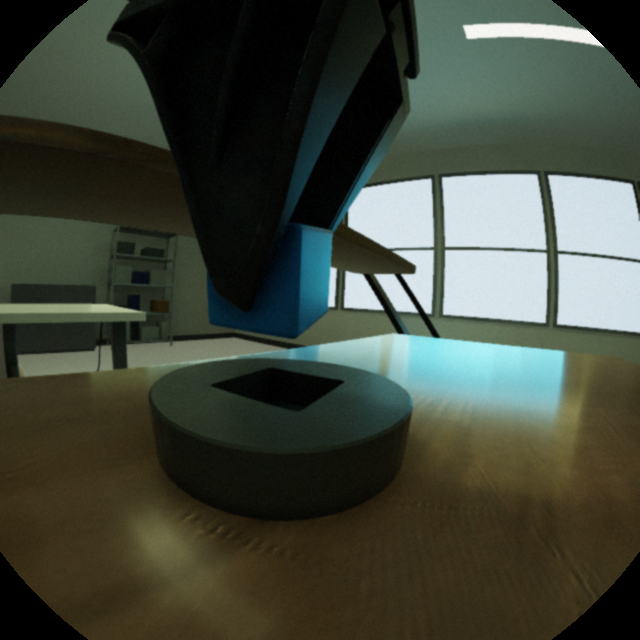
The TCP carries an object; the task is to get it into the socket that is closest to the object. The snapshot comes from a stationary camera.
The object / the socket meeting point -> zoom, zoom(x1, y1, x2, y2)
zoom(120, 200, 370, 450)
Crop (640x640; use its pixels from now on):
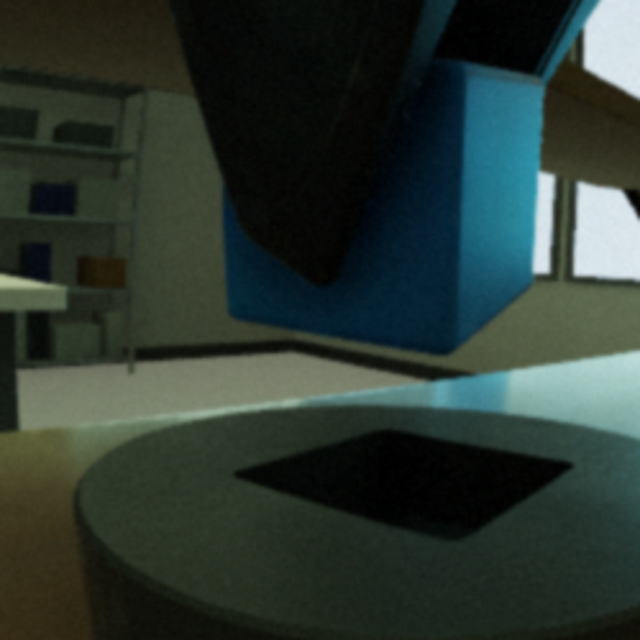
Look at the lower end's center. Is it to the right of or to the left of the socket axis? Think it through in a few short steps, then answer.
Lower end at (390, 304), socket at (412, 471)
Gap along the axis ≈ 21.7 mm
Pushed straight in, it lands at (384, 474)
Its miss has a component of 27.4 px left
Scale that way ≈ 7.76 px/mm
Offset = 27.4 / 7.76 = 3.5 mm
=> Left
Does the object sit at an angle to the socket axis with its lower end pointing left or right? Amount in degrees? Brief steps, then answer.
Lower end at (390, 304)
10 mm back along its center line: (390, 223)
If it were straight, that would be at (394, 222)
The difference has a component of 3.3 px left
At about 8.23 px/mm, that's 3.3 / 8.23 = 0.4 mm
Its upper end leans asin(0.4 / 10) = 2° that way, so its lower end points right
=> Right, 2°
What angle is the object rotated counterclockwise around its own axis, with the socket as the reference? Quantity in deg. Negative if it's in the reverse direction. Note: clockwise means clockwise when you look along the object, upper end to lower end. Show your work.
Across its lower end, its midline runs from (294, 290) to (500, 320)
Matched to the socket, that would run from (304, 286) to (492, 325)
So it's rolled about 8° counterclockwise
=> 8
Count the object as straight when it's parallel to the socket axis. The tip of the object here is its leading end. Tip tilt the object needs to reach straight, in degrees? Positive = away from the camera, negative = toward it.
-13°
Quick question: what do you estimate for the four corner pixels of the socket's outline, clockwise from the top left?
(226, 474), (385, 428), (578, 463), (457, 543)
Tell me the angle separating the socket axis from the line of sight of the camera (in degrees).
73°
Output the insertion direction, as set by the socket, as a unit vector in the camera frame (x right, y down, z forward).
[-0.06, 1.00, 0.06]
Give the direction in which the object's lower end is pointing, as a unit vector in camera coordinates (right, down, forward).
[-0.05, 0.96, 0.28]
